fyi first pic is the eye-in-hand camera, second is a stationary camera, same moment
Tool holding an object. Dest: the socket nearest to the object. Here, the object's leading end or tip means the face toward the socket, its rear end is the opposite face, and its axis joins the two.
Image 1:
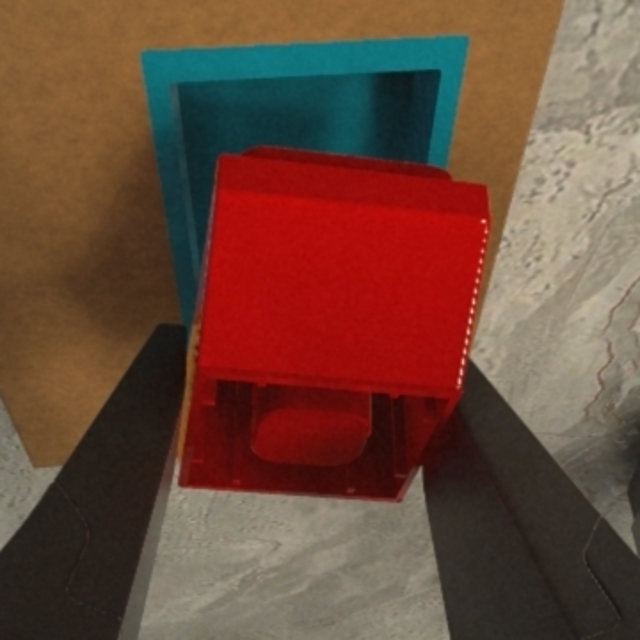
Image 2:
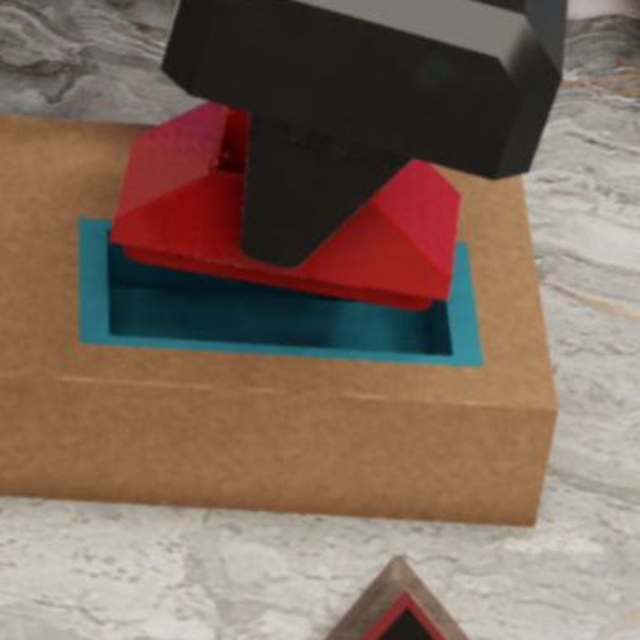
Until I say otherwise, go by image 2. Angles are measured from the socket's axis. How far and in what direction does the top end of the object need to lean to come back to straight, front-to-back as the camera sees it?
5° toward the camera
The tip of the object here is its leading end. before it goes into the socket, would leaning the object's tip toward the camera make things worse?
yes
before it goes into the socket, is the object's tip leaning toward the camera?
yes
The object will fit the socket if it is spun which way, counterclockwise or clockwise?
counterclockwise
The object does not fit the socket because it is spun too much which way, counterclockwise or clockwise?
clockwise
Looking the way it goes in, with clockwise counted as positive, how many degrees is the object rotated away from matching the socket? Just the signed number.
+9
